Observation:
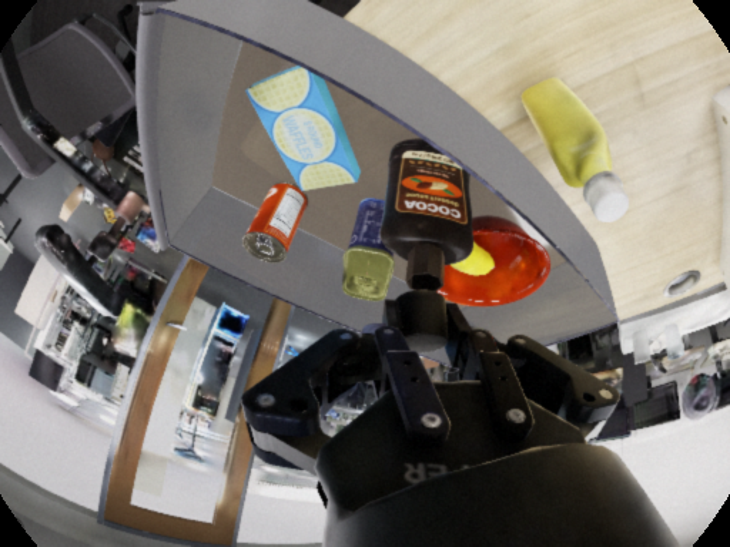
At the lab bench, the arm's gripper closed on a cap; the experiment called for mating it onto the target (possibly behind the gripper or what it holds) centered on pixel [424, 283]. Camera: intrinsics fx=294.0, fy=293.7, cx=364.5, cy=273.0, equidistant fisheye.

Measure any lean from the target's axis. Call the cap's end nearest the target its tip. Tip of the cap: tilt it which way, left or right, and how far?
7° to the right
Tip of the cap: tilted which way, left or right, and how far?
7° to the left
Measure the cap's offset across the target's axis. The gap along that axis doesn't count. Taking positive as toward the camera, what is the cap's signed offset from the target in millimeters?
+9.0 mm
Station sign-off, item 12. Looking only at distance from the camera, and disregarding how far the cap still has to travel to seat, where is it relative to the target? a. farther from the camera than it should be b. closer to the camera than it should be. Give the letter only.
b
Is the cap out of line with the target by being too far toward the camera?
Yes
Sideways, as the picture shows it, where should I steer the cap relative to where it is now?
Further right
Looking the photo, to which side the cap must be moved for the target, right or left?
Right
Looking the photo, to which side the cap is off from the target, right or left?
Left
